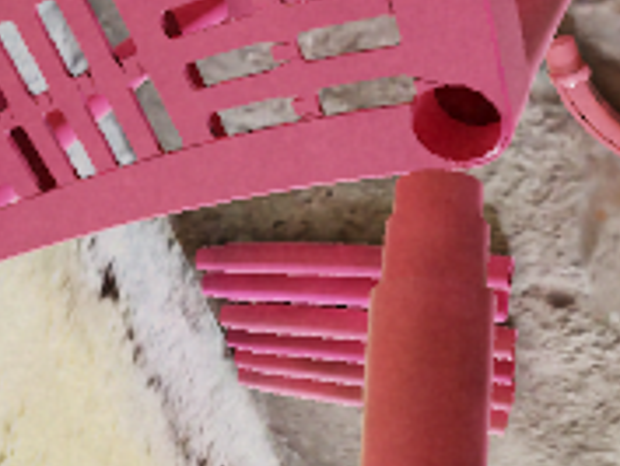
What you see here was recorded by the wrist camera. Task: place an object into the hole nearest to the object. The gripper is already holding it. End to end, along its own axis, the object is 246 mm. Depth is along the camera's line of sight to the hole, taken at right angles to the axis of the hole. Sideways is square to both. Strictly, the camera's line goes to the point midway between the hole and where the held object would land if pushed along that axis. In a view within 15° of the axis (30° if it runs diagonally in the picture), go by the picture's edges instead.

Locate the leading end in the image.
[440, 187]
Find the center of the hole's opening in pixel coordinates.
[456, 123]
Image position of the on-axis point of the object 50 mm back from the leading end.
[426, 419]
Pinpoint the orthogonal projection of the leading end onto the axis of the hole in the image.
[423, 183]
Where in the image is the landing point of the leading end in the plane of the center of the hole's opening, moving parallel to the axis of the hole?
[471, 127]
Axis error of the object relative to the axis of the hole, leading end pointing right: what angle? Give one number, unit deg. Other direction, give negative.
-20
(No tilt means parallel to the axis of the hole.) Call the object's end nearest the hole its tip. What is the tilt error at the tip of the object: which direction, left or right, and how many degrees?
Left, 20°
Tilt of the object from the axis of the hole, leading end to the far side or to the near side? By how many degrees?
near side, 30°
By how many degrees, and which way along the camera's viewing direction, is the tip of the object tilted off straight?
30° toward the camera
